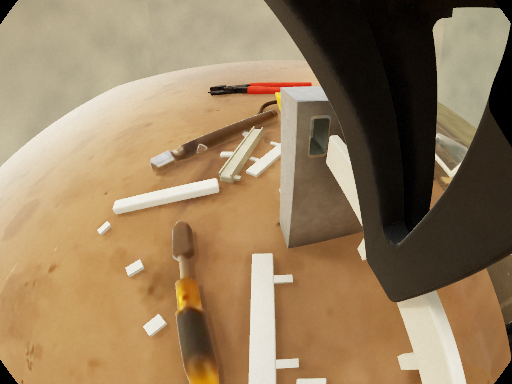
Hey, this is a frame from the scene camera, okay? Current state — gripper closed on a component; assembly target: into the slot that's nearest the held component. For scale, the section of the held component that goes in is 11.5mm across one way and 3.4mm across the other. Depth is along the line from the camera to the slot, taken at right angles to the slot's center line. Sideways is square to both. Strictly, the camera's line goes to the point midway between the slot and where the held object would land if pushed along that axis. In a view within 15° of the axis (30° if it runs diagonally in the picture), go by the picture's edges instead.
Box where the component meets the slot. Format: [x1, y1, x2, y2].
[290, 90, 410, 210]
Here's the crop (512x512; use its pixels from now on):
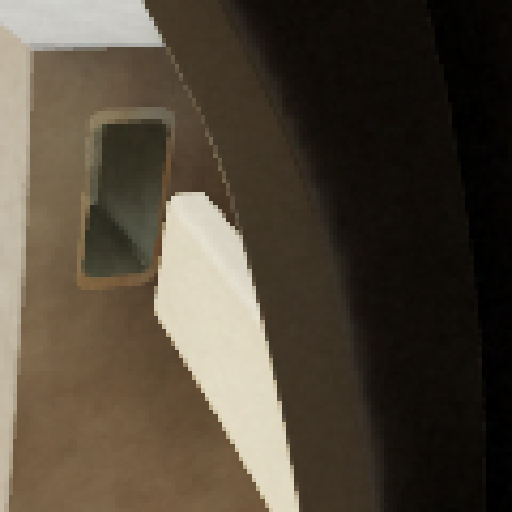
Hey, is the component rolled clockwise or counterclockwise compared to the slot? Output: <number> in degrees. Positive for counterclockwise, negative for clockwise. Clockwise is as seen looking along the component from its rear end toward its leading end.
3
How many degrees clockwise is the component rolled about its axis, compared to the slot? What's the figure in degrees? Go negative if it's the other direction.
-3
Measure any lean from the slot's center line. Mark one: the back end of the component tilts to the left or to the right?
left
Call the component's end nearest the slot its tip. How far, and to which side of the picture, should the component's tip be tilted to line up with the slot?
4° to the left
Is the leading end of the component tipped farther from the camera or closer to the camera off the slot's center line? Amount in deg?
Closer, 3 degrees
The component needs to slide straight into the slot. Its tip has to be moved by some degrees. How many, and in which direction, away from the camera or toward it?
3 degrees, away from the camera.
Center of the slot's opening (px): [125, 201]
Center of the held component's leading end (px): [177, 251]
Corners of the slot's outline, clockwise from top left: [93, 123], [170, 119], [151, 272], [81, 280]
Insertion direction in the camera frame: [-0.15, -0.64, 0.75]
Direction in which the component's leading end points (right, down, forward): [-0.15, -0.70, 0.69]
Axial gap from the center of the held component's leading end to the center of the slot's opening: 10 mm
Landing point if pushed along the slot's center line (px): [129, 199]
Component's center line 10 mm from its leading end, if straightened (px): [235, 320]
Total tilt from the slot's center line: 5 degrees
